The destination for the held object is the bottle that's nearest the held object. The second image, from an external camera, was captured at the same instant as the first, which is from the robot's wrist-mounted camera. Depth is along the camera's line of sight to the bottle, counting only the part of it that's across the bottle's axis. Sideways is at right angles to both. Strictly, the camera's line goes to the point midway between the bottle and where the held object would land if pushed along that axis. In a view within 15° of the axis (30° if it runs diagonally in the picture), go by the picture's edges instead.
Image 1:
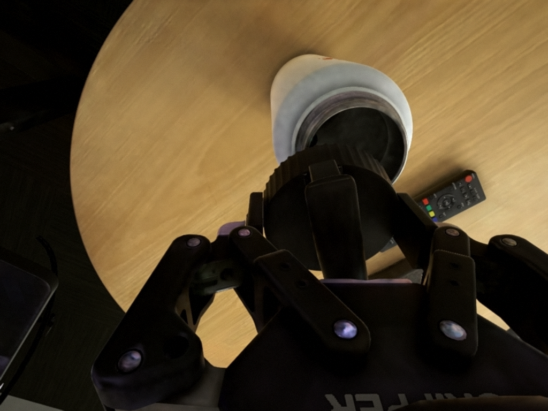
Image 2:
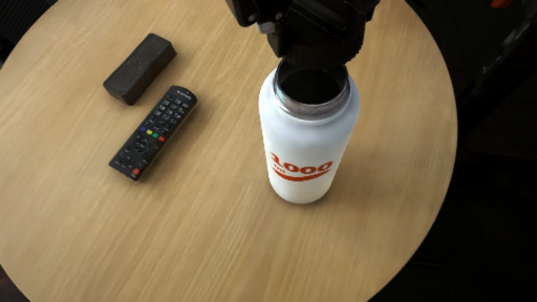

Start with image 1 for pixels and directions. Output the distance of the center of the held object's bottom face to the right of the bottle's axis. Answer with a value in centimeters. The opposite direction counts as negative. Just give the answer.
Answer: -2.55
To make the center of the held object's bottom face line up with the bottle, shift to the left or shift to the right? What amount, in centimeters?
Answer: right, 2.55 cm
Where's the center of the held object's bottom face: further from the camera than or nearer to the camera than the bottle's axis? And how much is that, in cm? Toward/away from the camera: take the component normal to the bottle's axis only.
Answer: further, 0.93 cm
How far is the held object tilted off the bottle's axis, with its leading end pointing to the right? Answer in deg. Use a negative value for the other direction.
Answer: 4.9
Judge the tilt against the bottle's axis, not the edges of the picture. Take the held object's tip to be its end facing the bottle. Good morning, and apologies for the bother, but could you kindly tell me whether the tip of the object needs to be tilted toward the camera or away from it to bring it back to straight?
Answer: Away
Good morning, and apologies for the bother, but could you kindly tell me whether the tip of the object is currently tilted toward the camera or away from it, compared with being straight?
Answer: Toward
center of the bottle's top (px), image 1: (355, 157)
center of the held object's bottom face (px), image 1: (325, 200)
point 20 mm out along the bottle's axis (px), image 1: (366, 169)
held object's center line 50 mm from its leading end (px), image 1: (342, 269)
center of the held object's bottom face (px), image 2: (318, 39)
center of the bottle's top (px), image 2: (311, 75)
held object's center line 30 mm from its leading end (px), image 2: (319, 5)
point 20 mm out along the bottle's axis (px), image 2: (313, 58)
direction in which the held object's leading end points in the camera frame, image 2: [0.12, 0.53, 0.84]
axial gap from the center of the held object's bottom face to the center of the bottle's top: 1.04 cm
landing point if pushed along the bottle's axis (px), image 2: (317, 48)
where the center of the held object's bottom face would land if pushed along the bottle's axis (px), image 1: (322, 192)
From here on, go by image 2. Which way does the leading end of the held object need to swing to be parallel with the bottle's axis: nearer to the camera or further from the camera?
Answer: further
